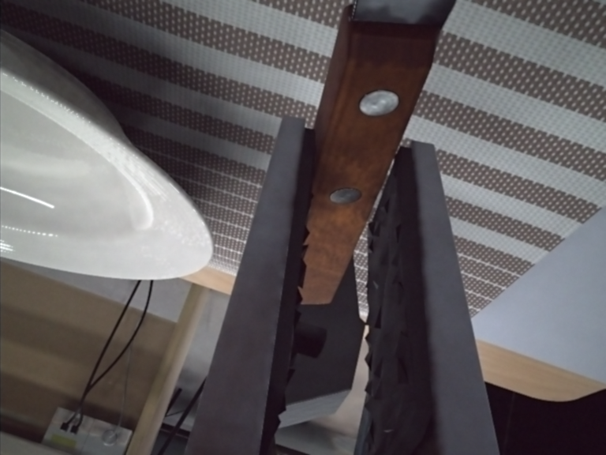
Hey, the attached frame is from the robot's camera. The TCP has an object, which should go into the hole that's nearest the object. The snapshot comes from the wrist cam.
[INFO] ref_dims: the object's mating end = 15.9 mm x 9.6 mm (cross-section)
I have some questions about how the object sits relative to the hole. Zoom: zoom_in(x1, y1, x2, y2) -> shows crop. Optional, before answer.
zoom_in(150, 130, 420, 400)
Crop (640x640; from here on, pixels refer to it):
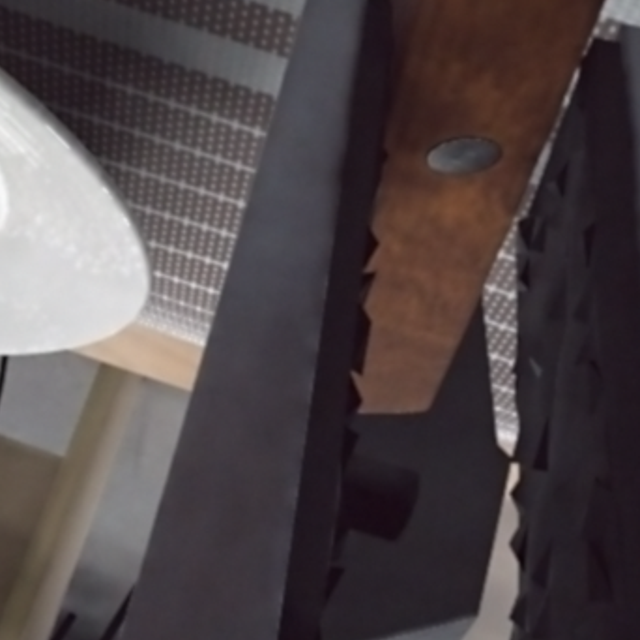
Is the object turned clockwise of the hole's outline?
No.
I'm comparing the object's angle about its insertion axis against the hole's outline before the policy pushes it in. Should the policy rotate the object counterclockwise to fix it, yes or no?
No.
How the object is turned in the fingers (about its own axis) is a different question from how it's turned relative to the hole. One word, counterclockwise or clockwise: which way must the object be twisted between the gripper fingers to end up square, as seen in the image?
clockwise
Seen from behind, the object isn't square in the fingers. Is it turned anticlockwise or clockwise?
anticlockwise
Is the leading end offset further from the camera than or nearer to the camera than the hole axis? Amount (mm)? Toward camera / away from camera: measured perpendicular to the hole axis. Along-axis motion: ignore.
further, 0.8 mm
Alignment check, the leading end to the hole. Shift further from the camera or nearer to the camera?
nearer
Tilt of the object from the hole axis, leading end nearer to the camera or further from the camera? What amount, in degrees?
further, 3°
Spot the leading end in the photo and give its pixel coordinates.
(369, 376)
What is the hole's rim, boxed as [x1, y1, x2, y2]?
[289, 443, 419, 539]
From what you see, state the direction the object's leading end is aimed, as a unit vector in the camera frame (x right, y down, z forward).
[-0.12, 0.44, 0.89]
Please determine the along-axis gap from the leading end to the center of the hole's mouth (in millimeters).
34.7 mm
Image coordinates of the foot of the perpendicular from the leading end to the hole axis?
(390, 389)
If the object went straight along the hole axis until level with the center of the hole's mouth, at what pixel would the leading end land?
(338, 480)
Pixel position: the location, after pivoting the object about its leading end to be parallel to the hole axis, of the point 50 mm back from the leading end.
(441, 137)
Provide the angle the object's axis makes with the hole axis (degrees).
4°
